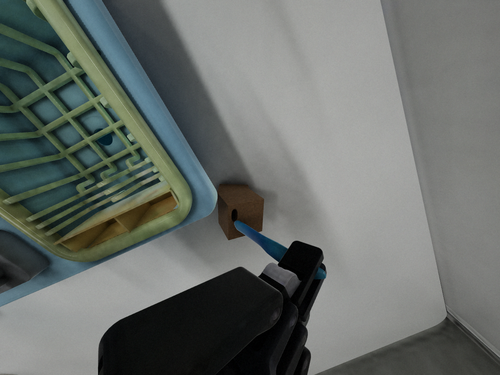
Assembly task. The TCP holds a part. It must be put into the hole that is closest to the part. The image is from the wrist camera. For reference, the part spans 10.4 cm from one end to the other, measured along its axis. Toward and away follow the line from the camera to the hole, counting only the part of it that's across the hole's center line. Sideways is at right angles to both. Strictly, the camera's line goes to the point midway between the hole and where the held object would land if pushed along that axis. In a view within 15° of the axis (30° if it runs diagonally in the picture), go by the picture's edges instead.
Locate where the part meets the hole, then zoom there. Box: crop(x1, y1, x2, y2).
crop(200, 170, 300, 270)
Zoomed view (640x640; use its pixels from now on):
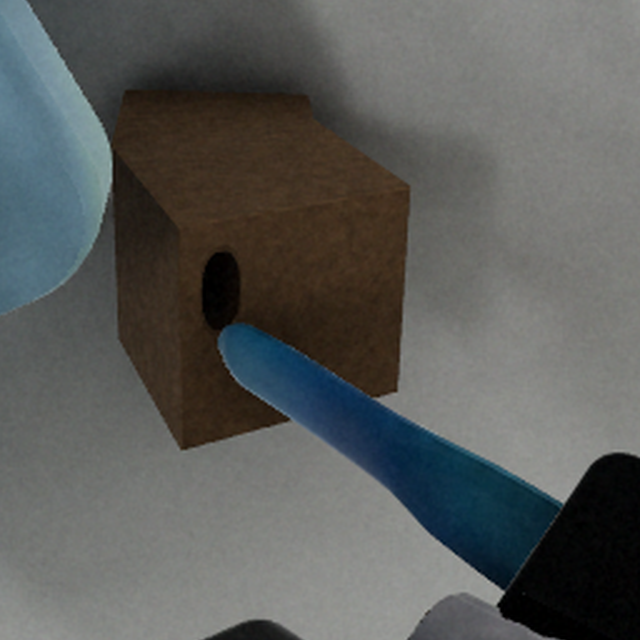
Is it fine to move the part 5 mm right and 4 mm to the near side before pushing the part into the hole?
No. Swing the part's back end 13° left, pivoting on its leading end. Then make that move, and guide it straight in.
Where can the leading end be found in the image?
[222, 341]
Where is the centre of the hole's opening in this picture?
[221, 291]
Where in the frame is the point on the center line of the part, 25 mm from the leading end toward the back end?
[307, 395]
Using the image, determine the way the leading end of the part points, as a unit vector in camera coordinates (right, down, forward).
[-0.61, -0.17, 0.78]
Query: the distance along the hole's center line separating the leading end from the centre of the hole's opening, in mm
7
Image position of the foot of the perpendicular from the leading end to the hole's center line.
[235, 309]
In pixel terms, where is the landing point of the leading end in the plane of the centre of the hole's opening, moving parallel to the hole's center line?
[208, 322]
